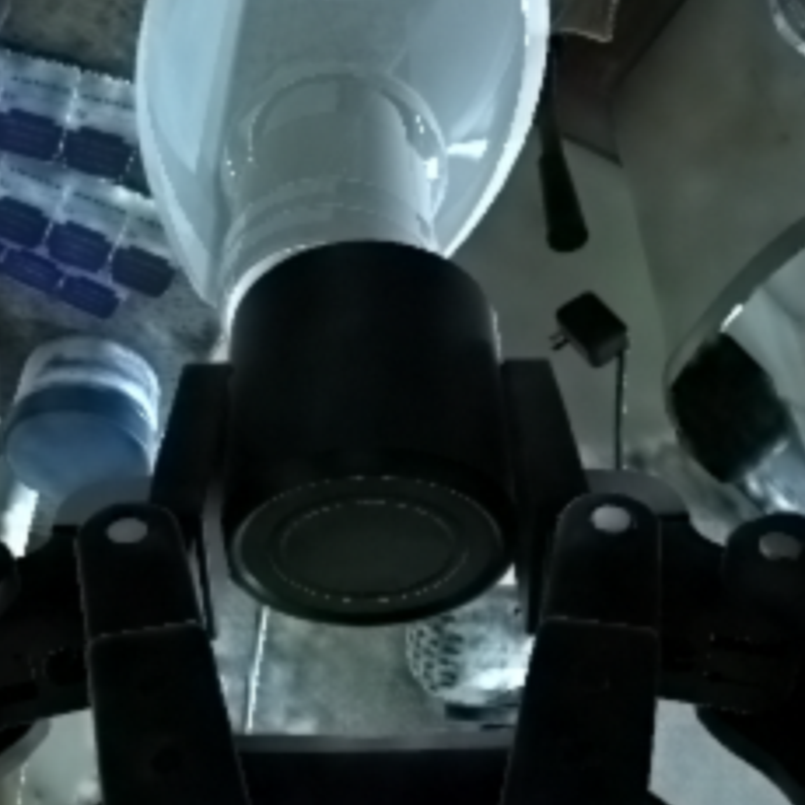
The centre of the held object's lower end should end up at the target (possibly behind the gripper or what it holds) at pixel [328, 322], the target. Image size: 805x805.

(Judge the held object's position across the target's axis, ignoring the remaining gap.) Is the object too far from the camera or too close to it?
Too far from the camera, by 1.4 mm.
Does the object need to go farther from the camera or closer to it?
Closer to the camera, by 1.4 mm.
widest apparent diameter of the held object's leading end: 265 px
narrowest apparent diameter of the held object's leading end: 182 px
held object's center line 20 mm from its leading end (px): (365, 436)
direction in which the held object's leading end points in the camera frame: [-0.02, -0.71, 0.71]
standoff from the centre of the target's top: 1.6 mm
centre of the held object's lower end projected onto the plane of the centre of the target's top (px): (363, 329)
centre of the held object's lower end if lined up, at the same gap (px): (328, 330)
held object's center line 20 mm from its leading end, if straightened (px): (365, 434)
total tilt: 2°
